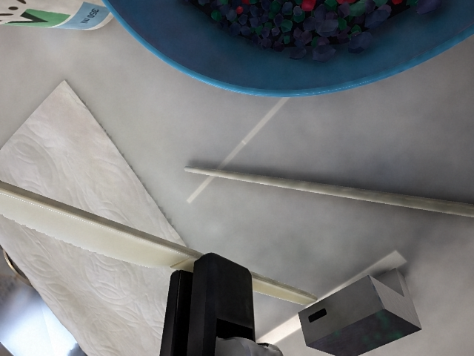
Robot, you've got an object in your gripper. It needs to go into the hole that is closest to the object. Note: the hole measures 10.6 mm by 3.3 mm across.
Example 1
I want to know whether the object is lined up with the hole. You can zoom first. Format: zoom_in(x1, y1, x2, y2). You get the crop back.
zoom_in(240, 240, 340, 340)
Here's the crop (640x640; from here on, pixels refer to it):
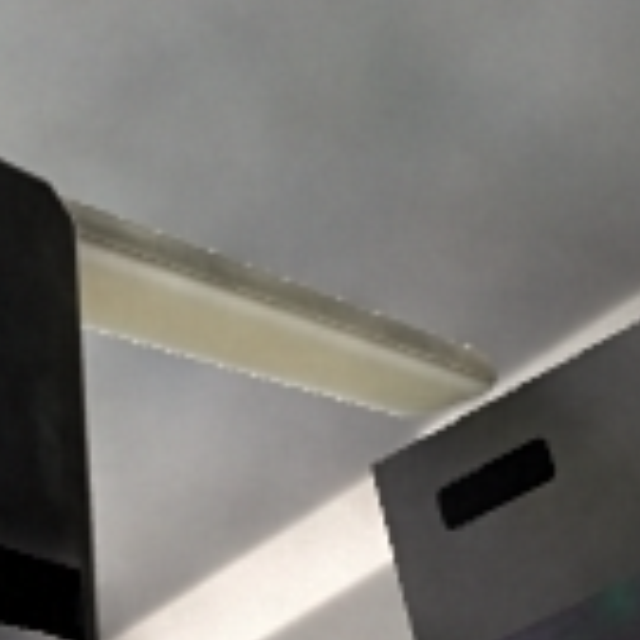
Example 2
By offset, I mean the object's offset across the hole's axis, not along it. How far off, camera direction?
5.3 mm too far from the camera.
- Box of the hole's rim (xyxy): [437, 438, 554, 529]
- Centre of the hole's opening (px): (495, 484)
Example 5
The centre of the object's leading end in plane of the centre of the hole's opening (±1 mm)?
Yes
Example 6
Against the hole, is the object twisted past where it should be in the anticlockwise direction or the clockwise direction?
clockwise
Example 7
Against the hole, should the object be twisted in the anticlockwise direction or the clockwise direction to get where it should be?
anticlockwise
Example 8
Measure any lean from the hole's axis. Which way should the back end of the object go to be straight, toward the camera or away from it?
Away from the camera, by 7°.
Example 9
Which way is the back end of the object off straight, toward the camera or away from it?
Toward the camera, by 7°.
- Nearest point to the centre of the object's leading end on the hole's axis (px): (489, 481)
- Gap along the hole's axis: 0.7 mm
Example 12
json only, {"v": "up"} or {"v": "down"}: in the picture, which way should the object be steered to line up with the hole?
{"v": "down"}
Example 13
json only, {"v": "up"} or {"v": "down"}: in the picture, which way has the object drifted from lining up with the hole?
{"v": "up"}
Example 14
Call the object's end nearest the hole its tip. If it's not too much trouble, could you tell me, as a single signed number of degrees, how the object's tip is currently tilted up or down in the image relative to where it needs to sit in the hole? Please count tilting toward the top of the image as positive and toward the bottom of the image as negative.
+4°
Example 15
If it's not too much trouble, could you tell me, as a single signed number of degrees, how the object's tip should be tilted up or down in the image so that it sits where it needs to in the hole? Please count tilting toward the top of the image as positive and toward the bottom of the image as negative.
-4°
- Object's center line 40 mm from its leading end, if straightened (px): (101, 225)
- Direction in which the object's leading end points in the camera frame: [0.68, 0.42, 0.60]
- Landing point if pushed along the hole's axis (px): (462, 392)
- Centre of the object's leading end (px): (457, 389)
